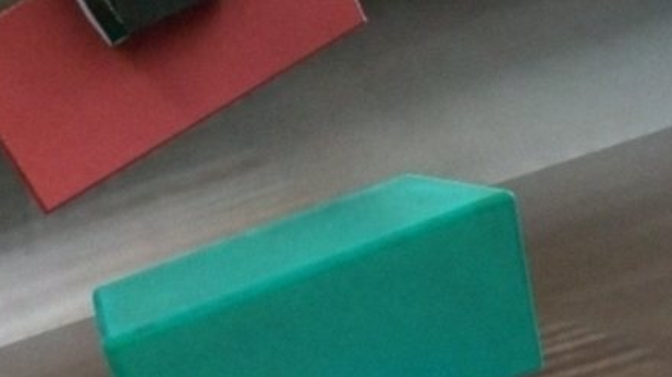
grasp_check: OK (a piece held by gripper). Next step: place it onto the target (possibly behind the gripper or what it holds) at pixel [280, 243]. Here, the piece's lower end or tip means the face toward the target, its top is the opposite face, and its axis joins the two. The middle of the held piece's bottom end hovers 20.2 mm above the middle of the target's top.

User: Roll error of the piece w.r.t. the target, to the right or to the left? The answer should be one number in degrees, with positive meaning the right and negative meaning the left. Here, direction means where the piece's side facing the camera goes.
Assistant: -3
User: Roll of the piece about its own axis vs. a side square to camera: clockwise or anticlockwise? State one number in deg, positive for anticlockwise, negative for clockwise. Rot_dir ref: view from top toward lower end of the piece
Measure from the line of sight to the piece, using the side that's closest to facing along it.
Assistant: 7
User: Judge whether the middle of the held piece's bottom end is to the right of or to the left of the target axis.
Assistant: Left
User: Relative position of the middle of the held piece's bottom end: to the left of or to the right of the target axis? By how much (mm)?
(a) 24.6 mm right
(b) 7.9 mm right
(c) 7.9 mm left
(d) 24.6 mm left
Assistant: c
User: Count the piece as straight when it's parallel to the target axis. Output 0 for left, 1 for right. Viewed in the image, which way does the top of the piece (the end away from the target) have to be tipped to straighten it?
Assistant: 1
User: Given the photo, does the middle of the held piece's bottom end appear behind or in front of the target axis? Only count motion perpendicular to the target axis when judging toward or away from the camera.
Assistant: Behind
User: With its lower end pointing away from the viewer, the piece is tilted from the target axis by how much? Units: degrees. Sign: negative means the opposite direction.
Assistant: 1
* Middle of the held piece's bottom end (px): [193, 119]
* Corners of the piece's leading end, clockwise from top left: [55, 196], [311, 42], [368, 21], [44, 216]
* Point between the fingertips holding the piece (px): [159, 41]
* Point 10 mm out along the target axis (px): [262, 181]
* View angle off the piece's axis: 86 degrees
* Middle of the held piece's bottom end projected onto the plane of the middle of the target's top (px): [225, 222]
